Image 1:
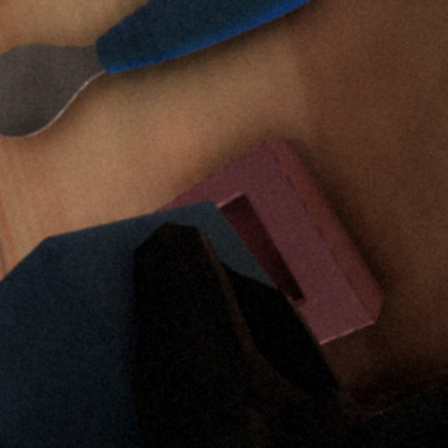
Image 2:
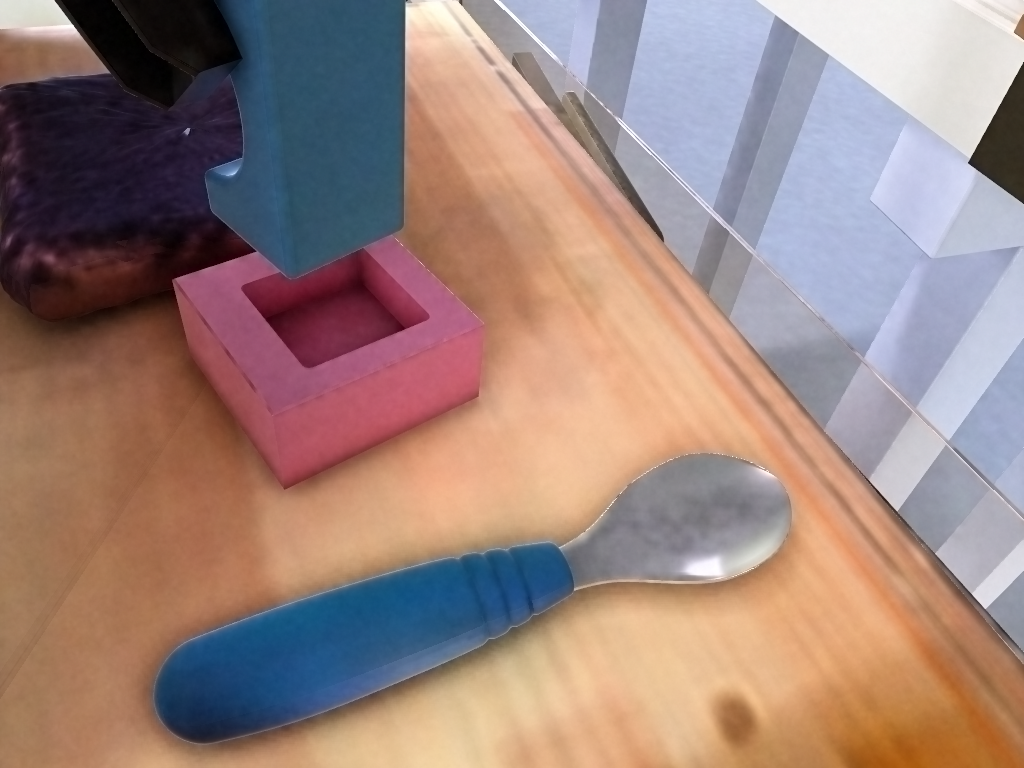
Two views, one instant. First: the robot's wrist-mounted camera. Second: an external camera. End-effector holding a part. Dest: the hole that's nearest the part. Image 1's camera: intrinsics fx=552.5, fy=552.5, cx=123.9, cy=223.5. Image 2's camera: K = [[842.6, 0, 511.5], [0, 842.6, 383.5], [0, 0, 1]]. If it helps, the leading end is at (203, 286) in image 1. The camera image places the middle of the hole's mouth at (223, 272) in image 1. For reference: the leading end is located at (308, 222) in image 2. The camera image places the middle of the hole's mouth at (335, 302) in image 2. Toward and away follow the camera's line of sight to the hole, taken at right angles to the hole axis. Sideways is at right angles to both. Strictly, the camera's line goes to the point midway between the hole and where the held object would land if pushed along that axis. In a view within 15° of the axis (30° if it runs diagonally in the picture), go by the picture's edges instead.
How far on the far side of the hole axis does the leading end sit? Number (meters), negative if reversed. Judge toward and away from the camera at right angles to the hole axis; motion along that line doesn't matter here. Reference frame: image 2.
-0.0020
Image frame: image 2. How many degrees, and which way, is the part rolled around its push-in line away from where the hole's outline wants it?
7.1° counterclockwise.
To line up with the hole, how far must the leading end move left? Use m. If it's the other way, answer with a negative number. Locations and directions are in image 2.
-0.0043
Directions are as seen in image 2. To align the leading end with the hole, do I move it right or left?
right
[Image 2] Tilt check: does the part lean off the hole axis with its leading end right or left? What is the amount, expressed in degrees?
left, 0.3°
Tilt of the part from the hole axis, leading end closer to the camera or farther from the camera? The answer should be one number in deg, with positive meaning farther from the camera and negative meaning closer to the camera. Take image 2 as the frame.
0.9
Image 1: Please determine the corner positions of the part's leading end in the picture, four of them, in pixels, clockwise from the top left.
(126, 266), (212, 196), (294, 308), (195, 370)
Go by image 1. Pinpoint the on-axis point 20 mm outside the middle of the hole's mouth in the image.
(194, 289)
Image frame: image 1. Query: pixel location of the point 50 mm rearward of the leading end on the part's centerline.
(79, 356)
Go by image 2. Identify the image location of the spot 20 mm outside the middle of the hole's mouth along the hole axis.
(329, 232)
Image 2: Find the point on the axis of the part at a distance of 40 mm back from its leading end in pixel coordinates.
(292, 39)
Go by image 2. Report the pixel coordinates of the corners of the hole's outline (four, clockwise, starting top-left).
(238, 286), (359, 244), (432, 317), (306, 370)
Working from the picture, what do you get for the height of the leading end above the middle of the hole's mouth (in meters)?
0.0243 m
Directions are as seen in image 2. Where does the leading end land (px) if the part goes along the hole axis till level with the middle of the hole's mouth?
(317, 308)
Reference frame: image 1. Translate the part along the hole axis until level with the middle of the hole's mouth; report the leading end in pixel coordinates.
(237, 264)
